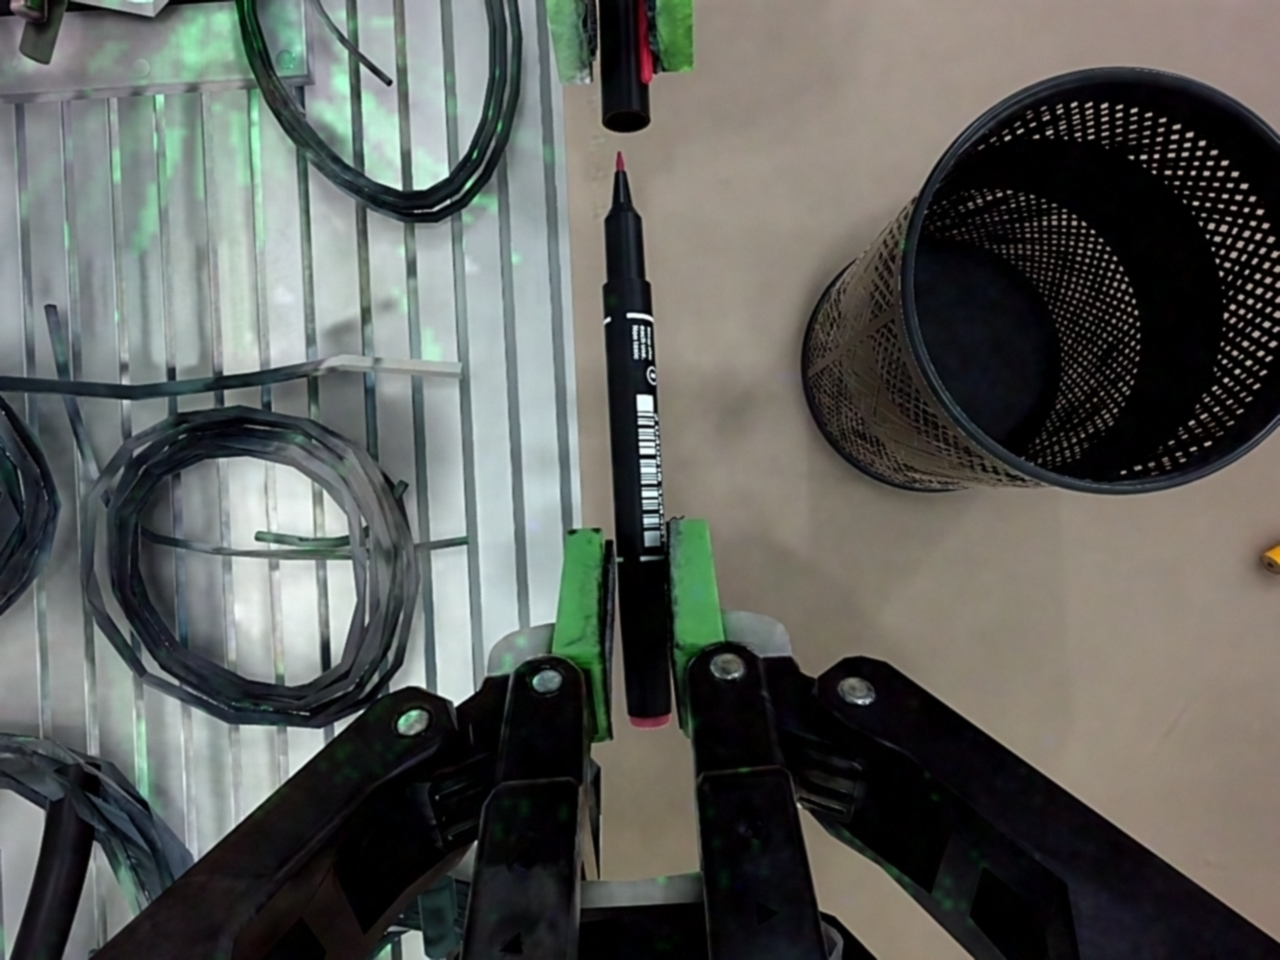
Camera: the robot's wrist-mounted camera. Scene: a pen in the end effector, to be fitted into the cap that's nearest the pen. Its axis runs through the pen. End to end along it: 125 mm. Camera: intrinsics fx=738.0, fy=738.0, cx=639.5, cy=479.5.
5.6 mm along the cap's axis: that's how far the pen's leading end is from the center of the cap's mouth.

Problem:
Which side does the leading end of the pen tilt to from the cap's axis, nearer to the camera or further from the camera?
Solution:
Further

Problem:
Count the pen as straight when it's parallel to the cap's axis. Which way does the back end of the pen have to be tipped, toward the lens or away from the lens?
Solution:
Away from the lens

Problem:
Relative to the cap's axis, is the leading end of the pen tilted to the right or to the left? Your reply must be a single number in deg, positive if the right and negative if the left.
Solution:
-1

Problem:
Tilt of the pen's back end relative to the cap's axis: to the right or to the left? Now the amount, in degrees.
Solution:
Right, 1°

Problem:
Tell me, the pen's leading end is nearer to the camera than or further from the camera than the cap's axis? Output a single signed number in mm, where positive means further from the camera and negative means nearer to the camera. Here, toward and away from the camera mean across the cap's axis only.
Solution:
1.9

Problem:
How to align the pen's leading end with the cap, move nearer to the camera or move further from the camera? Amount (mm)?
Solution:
Nearer, 1.9 mm

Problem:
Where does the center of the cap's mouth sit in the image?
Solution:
x=626, y=121

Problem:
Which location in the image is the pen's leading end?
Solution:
x=619, y=151

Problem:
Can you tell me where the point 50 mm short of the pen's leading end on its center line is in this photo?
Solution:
x=631, y=371

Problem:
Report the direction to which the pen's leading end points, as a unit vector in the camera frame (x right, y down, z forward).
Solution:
[-0.05, -0.99, 0.09]

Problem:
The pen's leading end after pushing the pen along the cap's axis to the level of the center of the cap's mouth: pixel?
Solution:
x=618, y=125
